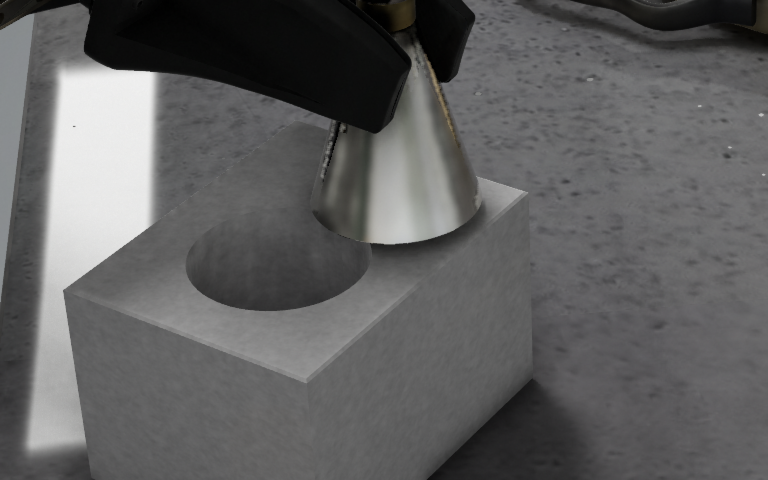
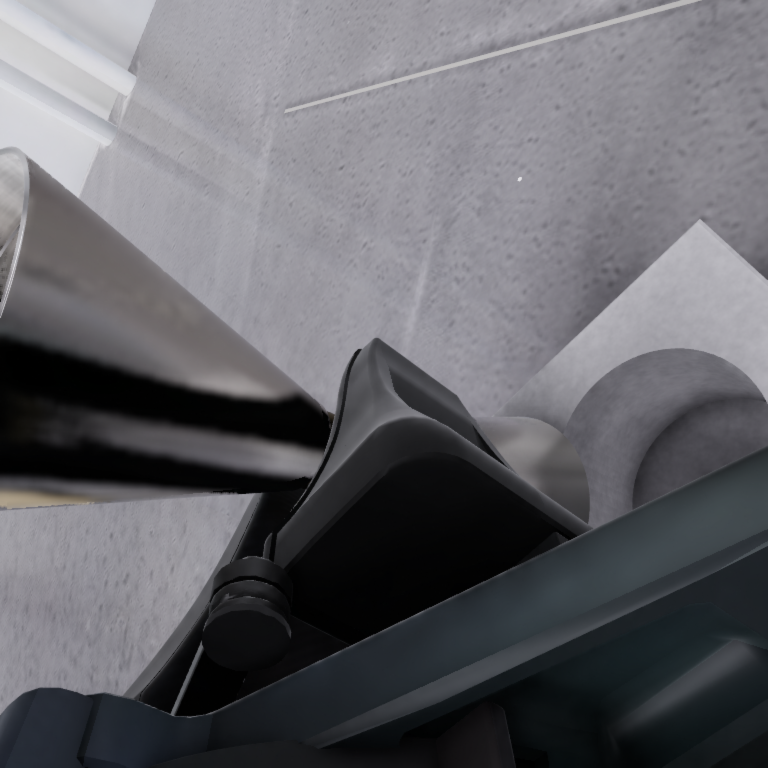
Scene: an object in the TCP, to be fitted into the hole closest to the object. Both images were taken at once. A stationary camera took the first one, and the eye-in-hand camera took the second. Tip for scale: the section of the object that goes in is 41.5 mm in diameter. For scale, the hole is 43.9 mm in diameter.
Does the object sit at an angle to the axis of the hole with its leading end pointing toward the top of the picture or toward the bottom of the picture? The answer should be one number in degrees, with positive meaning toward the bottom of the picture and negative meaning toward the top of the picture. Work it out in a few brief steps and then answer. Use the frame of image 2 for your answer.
Leading end at (503, 512)
50 mm back along its center line: (326, 453)
If it were straight, that would be at (329, 447)
The difference has a component of 6.3 px toward the bottom of the picture
At about 5.87 px/mm, that's 6.3 / 5.87 = 1.1 mm
Its tail end leans asin(1.1 / 50) = 1° that way, so its leading end points toward the top of the picture
Answer: -1

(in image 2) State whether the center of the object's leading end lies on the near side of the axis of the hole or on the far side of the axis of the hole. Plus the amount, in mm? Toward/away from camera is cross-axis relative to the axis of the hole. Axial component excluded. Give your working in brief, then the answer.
Image 2: leading end at (503, 512), hole at (656, 457)
Image 1: leading end at (396, 199), hole at (278, 257)
Let g be the gap along the axis, d the offset away from image 2's camera, and s the offset downward in image 2
s ≈ 22.3 mm
In image 2 it looks 20.8 mm out along the axis: 0.51 g + 0.85 d - 0.11 s = 20.8
In image 1 it looks 11.5 mm out along the axis: 0.84 g - 0.1 d + 0.54 s = 11.5
Solving: g = 2.4 mm, d = 25.9 mm
Answer: far side, 25.9 mm

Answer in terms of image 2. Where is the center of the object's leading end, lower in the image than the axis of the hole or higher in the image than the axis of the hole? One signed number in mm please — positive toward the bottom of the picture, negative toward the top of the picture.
+22.3
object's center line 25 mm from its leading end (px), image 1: (391, 108)
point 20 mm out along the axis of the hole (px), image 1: (272, 185)
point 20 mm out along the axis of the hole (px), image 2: (601, 427)
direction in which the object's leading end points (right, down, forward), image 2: [0.70, 0.30, 0.65]
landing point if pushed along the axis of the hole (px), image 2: (510, 514)
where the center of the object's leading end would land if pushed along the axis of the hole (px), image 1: (396, 208)
